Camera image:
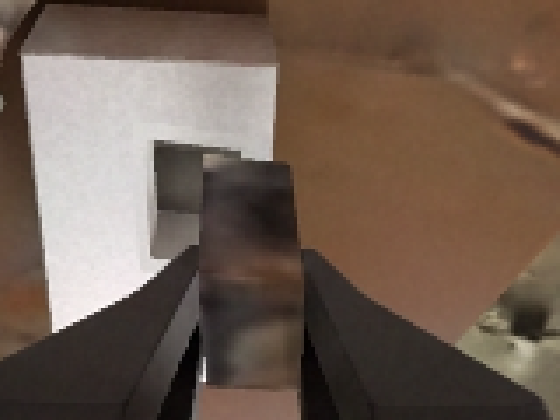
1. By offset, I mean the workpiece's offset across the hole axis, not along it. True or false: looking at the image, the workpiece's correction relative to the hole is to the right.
False
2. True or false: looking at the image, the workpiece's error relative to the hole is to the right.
True
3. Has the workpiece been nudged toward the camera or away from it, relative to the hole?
Toward it
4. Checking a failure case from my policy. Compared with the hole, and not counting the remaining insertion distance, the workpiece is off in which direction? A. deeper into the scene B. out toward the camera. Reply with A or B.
B
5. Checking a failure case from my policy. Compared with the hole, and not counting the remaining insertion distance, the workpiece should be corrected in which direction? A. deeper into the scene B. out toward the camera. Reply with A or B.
A
